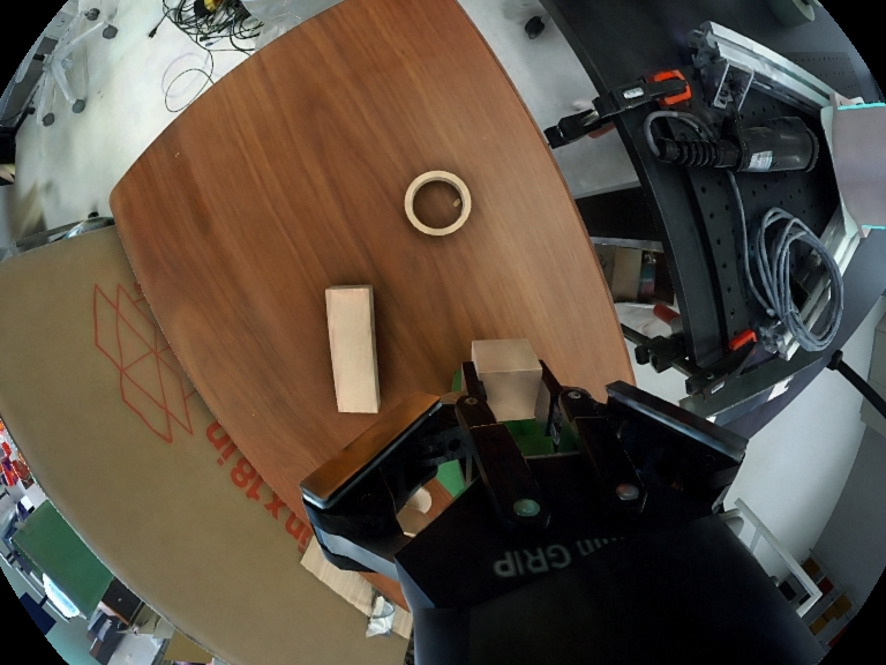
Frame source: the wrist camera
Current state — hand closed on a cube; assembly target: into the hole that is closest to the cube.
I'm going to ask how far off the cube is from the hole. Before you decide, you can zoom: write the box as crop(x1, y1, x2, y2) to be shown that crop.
crop(420, 280, 610, 470)
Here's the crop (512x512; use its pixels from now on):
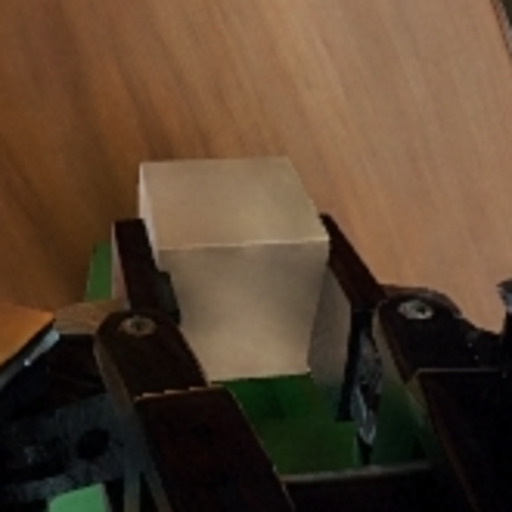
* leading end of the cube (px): (218, 329)
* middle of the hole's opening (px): (214, 375)
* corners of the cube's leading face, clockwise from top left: (135, 287), (273, 280), (309, 375), (152, 386)
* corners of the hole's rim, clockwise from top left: (127, 337), (275, 332), (313, 416), (141, 425)
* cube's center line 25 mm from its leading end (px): (228, 214)
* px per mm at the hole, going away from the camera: 2.6
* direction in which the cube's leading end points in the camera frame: [0.02, 0.89, 0.45]
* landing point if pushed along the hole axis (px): (213, 396)
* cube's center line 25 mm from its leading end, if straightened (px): (226, 204)
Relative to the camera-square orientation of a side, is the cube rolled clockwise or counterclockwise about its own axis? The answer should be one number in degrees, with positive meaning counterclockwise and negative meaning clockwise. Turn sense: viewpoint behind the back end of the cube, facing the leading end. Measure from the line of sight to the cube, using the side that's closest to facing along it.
13
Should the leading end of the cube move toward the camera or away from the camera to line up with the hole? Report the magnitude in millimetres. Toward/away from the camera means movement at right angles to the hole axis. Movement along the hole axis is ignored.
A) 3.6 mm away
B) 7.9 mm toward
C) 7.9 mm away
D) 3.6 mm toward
C
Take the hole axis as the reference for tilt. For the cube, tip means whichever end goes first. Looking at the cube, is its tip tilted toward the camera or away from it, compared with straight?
away
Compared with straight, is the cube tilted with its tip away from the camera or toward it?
It's tilted with its tip away from the camera.
